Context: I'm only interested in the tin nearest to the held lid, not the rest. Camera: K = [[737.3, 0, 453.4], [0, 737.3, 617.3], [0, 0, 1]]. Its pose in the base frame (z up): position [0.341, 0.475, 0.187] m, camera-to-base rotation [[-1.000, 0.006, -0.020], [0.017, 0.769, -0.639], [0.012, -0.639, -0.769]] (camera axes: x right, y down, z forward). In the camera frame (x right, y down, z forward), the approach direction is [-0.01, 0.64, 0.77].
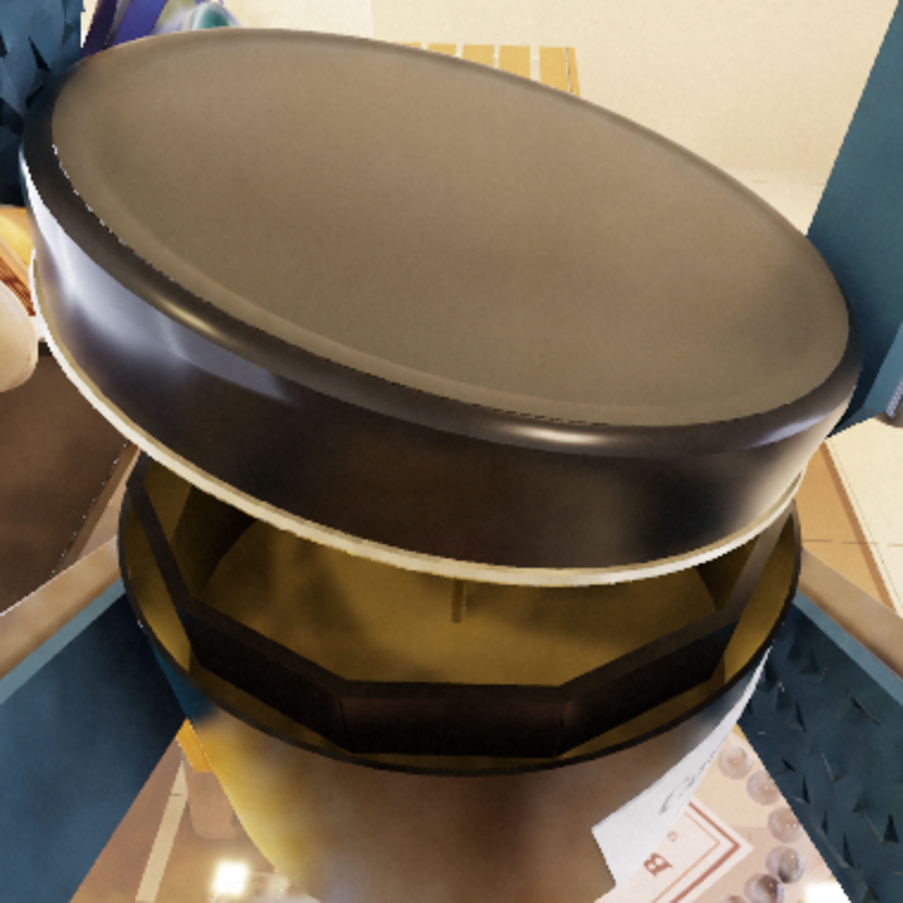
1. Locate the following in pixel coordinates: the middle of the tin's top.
[459, 438]
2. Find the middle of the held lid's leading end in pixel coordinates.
[455, 303]
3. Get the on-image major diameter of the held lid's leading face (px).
794
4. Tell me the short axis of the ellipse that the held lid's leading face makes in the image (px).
411
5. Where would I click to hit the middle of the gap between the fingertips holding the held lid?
[459, 304]
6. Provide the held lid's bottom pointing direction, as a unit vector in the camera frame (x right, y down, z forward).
[-0.22, 0.61, 0.76]
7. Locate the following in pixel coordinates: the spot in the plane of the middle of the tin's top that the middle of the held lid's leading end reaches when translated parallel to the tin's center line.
[453, 387]
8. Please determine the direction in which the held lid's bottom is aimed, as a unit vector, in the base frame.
[0.21, -0.01, -0.98]
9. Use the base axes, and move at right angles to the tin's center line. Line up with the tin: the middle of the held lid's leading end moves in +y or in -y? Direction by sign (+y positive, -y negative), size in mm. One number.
8
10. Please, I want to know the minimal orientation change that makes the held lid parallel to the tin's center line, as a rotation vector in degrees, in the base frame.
[1, 12, 0]
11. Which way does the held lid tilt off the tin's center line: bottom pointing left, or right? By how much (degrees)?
12 degrees left
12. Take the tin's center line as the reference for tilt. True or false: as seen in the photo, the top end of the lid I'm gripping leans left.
False
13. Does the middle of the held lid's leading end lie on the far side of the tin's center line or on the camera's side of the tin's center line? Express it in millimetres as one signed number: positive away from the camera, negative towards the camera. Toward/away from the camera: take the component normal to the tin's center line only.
8
